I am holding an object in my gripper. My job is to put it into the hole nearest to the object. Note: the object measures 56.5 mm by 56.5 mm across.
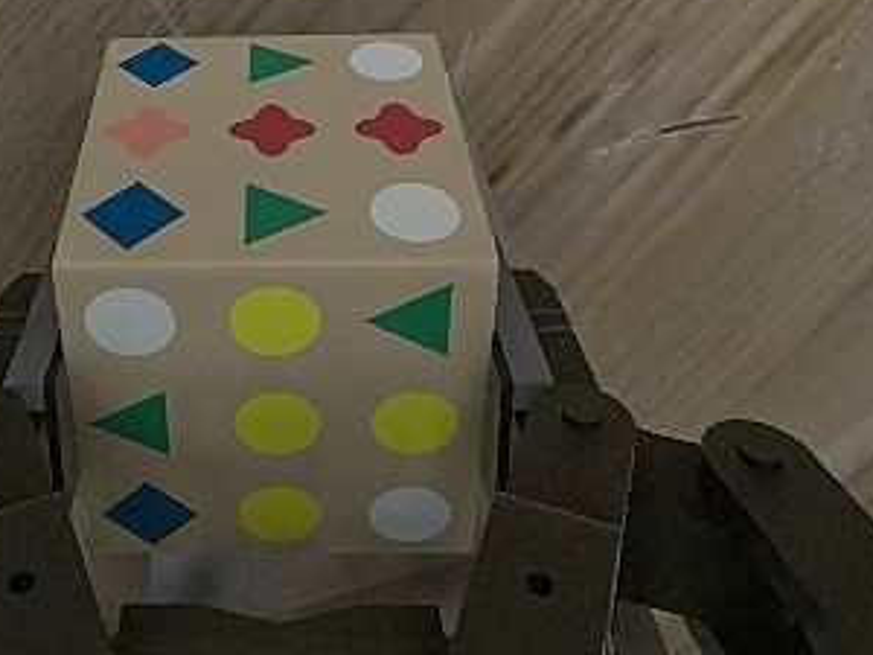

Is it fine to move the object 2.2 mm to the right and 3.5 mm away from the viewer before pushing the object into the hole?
No. Swing the object's tail end 17° to the left and 13° away from the viewer, pivoting on its leading end. Then make that move, and guide it straight in.

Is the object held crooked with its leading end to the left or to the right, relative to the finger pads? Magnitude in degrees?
0°
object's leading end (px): (278, 401)
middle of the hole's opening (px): (313, 444)
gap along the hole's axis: 14.9 mm
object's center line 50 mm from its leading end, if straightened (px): (161, 164)
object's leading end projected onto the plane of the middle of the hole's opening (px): (309, 463)
